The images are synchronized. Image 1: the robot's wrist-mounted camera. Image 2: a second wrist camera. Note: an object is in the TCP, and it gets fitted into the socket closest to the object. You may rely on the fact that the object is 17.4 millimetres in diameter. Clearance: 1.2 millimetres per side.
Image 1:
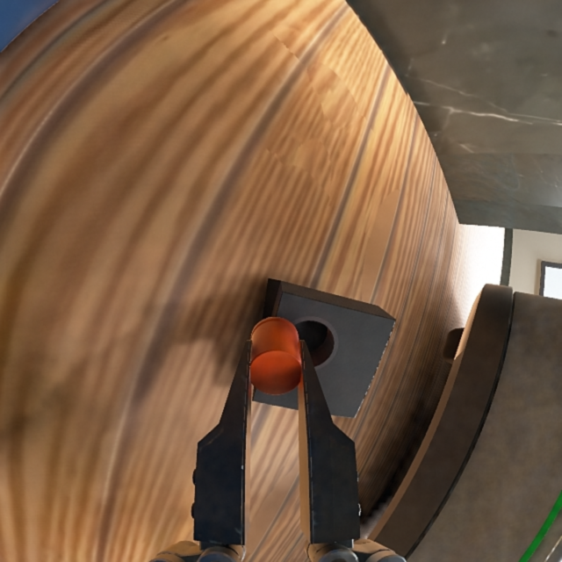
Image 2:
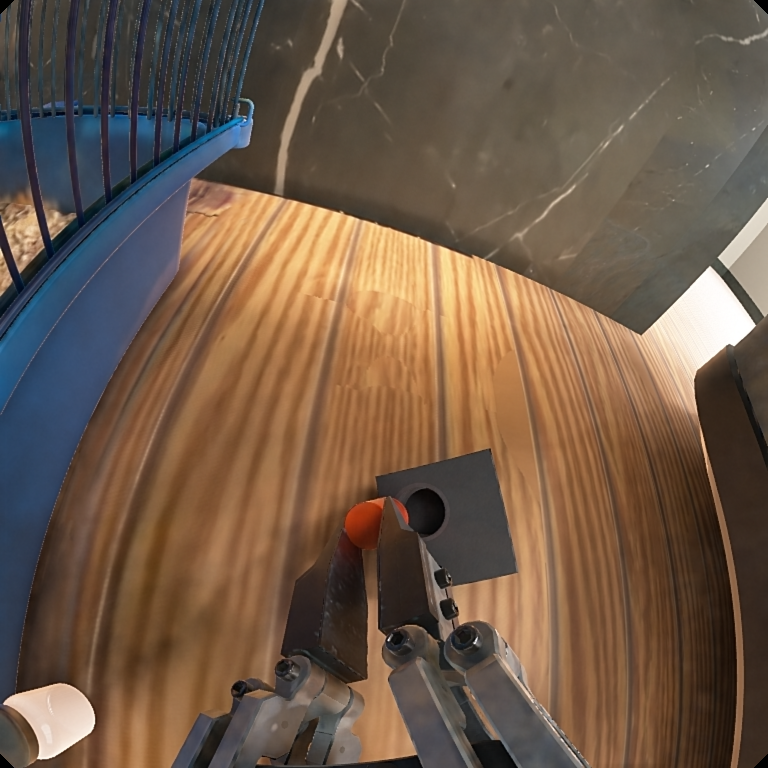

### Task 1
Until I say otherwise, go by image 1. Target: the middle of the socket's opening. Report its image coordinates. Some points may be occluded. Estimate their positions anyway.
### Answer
(308, 345)
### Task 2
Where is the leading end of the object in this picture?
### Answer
(274, 338)
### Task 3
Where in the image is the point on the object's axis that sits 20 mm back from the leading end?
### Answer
(275, 367)
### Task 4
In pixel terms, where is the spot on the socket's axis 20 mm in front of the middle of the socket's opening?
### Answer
(316, 370)
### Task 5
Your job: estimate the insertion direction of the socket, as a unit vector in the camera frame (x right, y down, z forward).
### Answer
[-0.02, -0.18, 0.98]
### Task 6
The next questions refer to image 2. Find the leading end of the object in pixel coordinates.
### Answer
(386, 519)
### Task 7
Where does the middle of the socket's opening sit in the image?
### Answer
(419, 512)
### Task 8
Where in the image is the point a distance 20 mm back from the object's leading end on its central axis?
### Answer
(370, 525)
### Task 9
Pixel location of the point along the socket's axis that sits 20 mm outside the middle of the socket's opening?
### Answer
(406, 514)
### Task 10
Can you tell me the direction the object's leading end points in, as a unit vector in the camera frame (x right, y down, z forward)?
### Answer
[0.27, 0.25, 0.93]
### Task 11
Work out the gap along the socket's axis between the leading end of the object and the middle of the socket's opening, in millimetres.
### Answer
1 mm
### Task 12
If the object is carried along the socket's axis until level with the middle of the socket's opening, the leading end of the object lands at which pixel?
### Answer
(387, 518)
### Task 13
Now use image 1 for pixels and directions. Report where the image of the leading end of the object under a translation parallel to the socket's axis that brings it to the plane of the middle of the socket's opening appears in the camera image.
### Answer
(274, 337)
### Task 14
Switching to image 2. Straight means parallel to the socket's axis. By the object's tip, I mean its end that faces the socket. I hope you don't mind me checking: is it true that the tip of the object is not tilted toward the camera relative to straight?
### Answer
Yes
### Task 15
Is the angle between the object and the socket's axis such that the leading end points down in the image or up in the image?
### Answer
up
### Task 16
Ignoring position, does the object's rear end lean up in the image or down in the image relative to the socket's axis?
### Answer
down
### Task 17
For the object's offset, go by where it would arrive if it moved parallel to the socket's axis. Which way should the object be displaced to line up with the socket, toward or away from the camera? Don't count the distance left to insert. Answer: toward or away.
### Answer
toward
